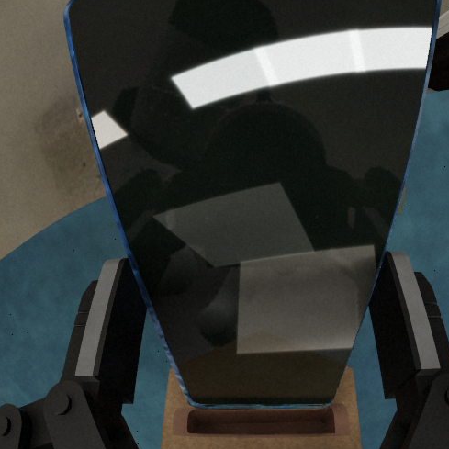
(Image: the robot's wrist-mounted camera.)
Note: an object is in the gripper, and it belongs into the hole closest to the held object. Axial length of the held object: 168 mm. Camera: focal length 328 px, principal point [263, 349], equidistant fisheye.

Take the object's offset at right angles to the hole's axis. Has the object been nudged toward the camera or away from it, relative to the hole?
Away from it
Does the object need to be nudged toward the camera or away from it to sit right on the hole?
Toward it
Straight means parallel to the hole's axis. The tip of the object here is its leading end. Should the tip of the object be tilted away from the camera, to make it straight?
Yes
